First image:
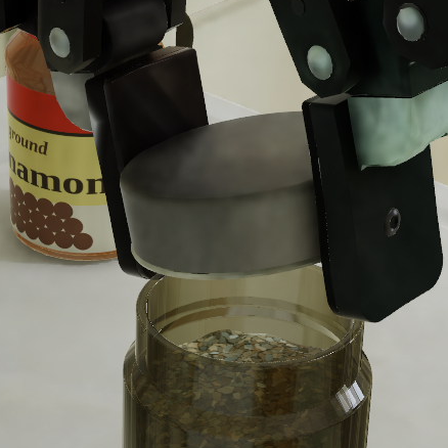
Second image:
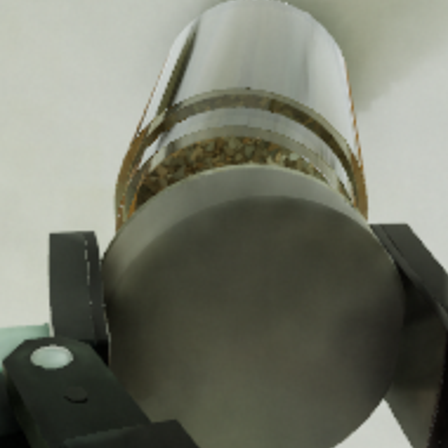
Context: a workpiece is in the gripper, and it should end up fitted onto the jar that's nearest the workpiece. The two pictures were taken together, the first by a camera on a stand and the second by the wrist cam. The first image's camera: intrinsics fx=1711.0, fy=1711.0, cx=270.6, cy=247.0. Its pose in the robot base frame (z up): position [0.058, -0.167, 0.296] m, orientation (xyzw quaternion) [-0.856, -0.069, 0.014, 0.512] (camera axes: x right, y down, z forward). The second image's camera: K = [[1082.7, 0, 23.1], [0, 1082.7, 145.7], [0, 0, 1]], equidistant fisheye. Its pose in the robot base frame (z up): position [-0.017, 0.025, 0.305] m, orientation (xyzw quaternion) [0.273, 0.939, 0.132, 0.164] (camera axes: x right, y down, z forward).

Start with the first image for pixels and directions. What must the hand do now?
Tilt the workpiece's tail end 12° right and 7° towards the camera, pivoting on its leading end. Move the workpiece 1.6 mm left and 4.2 mm towards the camera. Then guide it straight on.
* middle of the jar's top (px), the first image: (250, 305)
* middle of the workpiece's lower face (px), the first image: (263, 227)
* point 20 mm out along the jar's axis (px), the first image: (255, 201)
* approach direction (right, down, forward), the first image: [-0.05, 0.88, 0.48]
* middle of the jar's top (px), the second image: (236, 243)
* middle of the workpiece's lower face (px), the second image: (239, 306)
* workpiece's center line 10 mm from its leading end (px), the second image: (252, 337)
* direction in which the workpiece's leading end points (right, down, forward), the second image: [0.00, -0.31, 0.95]
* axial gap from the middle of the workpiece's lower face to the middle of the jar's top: 13.0 mm
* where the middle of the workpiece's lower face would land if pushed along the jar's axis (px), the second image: (244, 268)
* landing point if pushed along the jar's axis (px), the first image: (260, 293)
